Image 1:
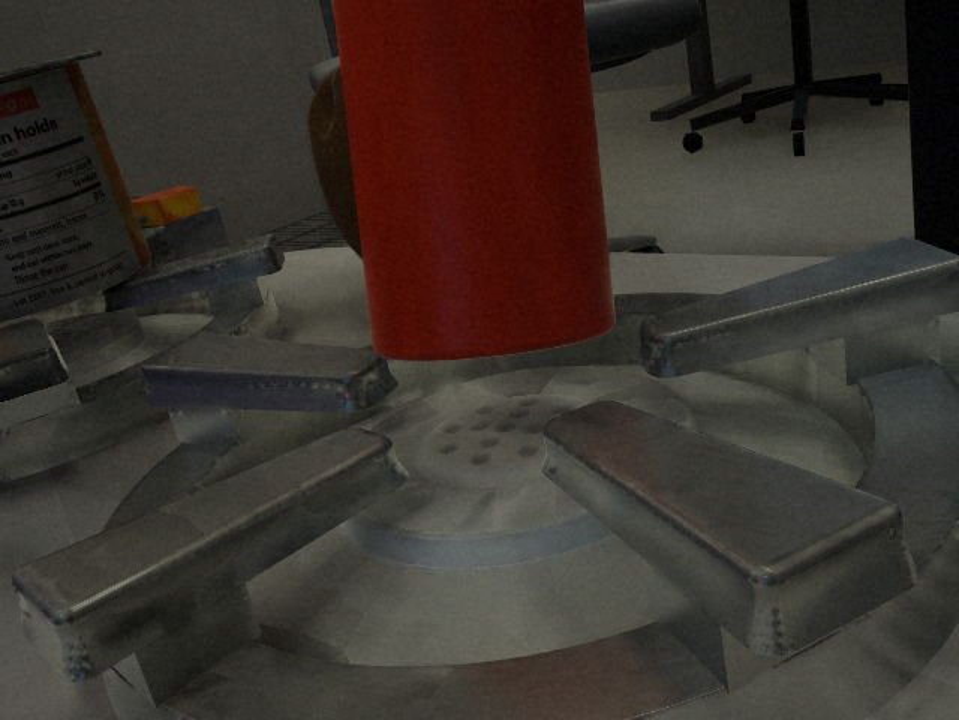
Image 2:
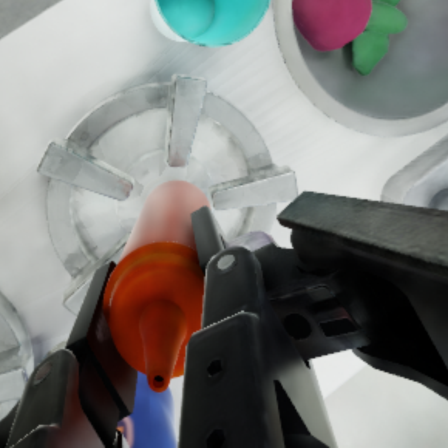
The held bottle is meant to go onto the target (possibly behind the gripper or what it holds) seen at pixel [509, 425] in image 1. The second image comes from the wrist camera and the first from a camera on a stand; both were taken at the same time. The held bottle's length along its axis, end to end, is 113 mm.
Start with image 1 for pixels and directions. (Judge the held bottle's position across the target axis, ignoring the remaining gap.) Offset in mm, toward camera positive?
3.0 mm
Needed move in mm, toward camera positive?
-3.0 mm
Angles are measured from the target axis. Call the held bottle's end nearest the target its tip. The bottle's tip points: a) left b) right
a
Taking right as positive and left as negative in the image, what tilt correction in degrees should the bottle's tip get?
5°
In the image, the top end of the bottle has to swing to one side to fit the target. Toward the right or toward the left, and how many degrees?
Toward the left, 5°
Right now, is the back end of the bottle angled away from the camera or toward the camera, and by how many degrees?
Away from the camera, 13 degrees
